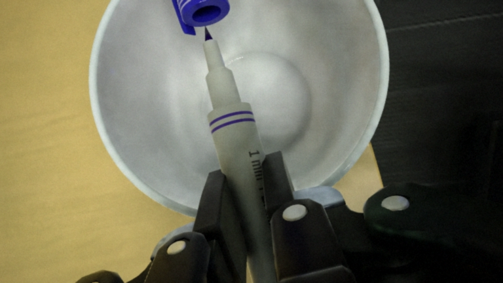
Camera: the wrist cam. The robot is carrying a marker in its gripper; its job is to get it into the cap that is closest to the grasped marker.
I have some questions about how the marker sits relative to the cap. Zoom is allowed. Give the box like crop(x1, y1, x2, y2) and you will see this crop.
crop(160, 0, 270, 110)
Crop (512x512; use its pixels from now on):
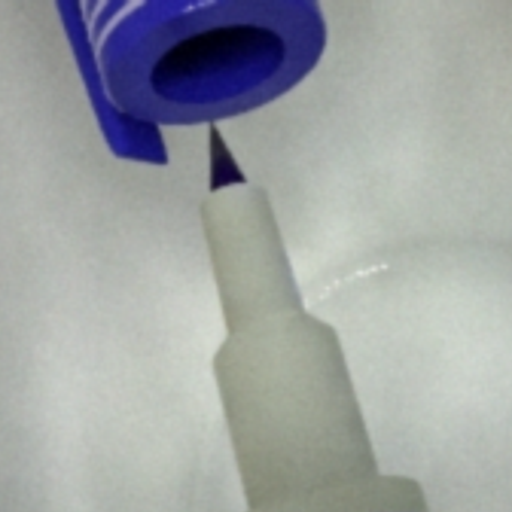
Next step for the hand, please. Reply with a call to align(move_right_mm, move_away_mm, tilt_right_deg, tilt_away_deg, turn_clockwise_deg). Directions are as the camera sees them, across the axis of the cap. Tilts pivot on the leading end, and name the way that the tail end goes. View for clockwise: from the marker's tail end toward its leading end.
align(1.8, -1.8, 1, 6, 0)
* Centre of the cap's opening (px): (218, 65)
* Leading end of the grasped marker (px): (209, 115)
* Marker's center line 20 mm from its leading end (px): (272, 339)
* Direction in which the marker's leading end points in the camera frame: [-0.27, -0.94, 0.20]
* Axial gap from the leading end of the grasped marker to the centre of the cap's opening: 2.8 mm
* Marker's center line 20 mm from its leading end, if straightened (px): (280, 347)
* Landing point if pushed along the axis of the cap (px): (199, 83)
